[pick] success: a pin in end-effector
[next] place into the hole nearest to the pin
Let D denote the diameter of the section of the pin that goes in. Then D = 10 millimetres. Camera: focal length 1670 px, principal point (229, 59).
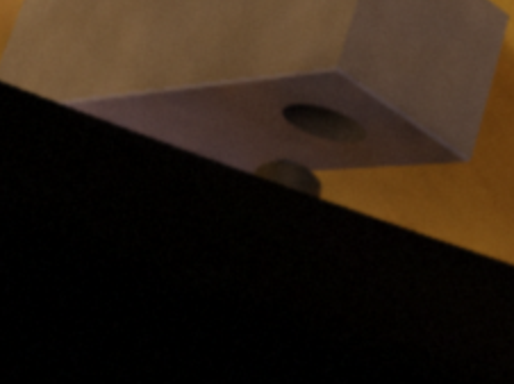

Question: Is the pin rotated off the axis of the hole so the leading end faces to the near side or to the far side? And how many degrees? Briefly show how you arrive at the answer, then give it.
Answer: If it were straight, the pin would be seen about 72° from end-on
It's seen about 57° from end-on
Its back end leans 72 - 57 = 15° to the near side, so its leading end points to the far side
So: Far side, 15°

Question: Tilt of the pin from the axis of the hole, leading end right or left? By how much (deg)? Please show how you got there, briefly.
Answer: Leading end at (289, 174)
10 mm back along its center line: (275, 232)
If it were straight, that would be at (269, 238)
The difference has a component of 4.1 px right
At about 7.16 px/mm, that's 4.1 / 7.16 = 0.6 mm
Its back end leans asin(0.6 / 10) = 3° that way, so its leading end points left
So: Left, 3°

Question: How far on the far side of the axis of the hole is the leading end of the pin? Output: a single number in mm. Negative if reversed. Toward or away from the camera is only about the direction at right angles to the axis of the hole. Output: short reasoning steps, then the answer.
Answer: Leading end at (289, 174), hole at (324, 123)
Gap along the axis ≈ 9.9 mm
Pushed straight in, it lands at (308, 112)
Its miss has a component of 6.1 px to the near side
Scale that way ≈ 2.39 px/mm
Offset = 6.1 / 2.39 = 2.6 mm
So: -2.6

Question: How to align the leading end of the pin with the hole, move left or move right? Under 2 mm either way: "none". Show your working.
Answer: Leading end at (289, 174), hole at (324, 123)
Gap along the axis ≈ 9.9 mm
Pushed straight in, it lands at (308, 112)
Its miss has a component of 18.3 px left
Scale that way ≈ 6.88 px/mm
Offset = 18.3 / 6.88 = 2.7 mm
So: Right

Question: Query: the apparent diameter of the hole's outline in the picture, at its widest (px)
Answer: 87 px

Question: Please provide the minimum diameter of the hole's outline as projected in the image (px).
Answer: 30 px

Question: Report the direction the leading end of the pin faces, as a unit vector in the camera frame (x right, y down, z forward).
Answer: [0.22, -0.77, 0.60]

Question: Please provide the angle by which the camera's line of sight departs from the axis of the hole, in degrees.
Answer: 70°

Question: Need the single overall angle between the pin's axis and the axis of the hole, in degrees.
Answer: 16°
